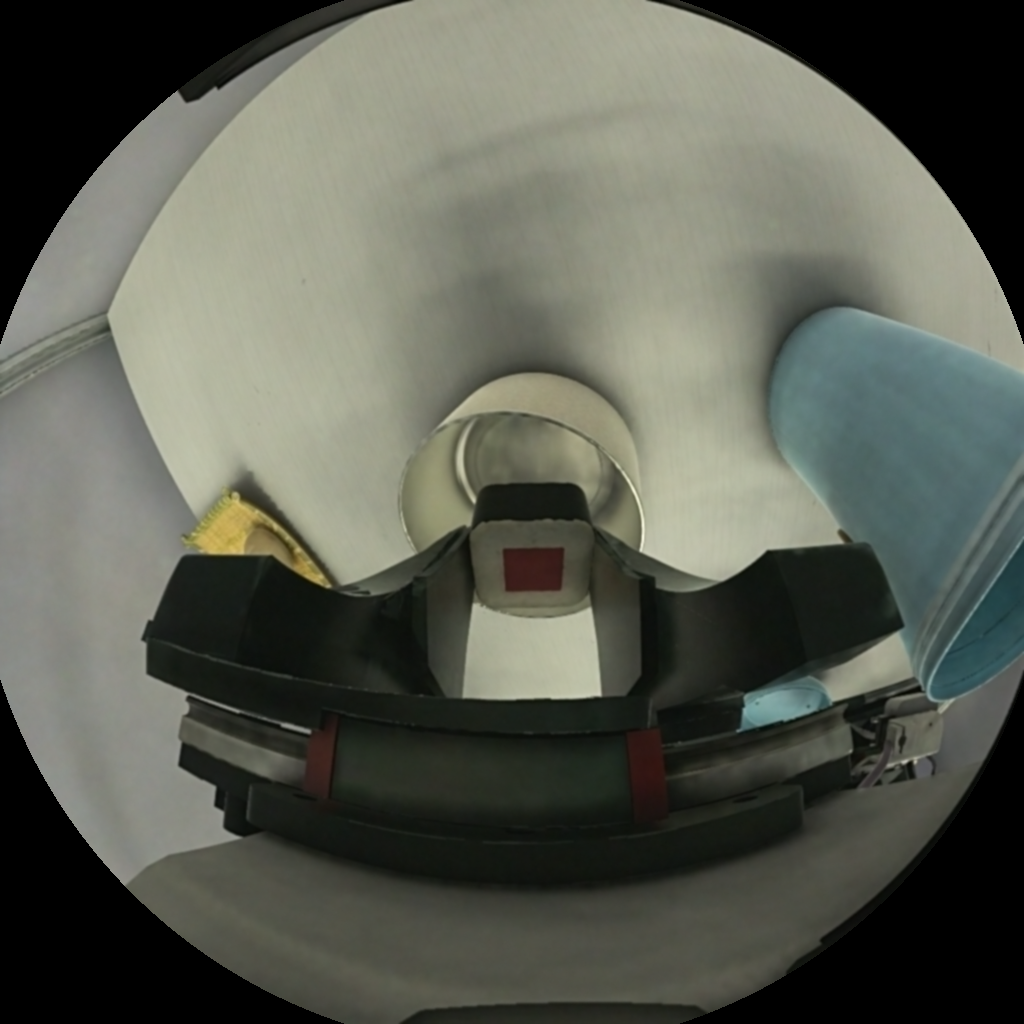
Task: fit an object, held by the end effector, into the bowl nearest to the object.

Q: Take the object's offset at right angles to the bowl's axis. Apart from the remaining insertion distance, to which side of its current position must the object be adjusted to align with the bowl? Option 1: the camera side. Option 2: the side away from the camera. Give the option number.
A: 2

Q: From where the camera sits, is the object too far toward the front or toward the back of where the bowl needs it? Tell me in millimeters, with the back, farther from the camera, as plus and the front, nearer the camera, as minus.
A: -14.6 mm

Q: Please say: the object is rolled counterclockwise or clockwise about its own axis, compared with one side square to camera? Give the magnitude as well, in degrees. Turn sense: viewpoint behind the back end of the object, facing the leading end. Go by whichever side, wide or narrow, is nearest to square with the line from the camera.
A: Clockwise, 1°

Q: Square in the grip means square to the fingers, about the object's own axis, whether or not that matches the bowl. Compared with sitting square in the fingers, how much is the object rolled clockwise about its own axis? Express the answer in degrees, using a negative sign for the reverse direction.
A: 1

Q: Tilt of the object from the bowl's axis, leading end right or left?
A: Left

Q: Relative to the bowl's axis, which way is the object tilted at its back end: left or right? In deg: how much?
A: Right, 11°

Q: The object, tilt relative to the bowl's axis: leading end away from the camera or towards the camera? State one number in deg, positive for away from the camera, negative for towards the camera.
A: 4

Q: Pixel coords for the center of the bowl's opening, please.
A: [513, 535]

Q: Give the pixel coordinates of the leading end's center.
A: [531, 526]

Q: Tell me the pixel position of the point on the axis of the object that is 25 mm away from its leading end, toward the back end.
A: [532, 569]

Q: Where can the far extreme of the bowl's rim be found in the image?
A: [489, 608]

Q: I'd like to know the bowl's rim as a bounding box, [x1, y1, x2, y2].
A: [400, 415, 639, 616]

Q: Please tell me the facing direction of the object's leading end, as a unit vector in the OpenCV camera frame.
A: [0.02, -0.56, 0.83]

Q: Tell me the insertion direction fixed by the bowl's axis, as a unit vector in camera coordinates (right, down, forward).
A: [0.23, -0.56, 0.80]

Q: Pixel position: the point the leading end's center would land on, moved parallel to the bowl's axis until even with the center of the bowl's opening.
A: [535, 514]

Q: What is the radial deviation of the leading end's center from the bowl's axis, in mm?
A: 15.7 mm
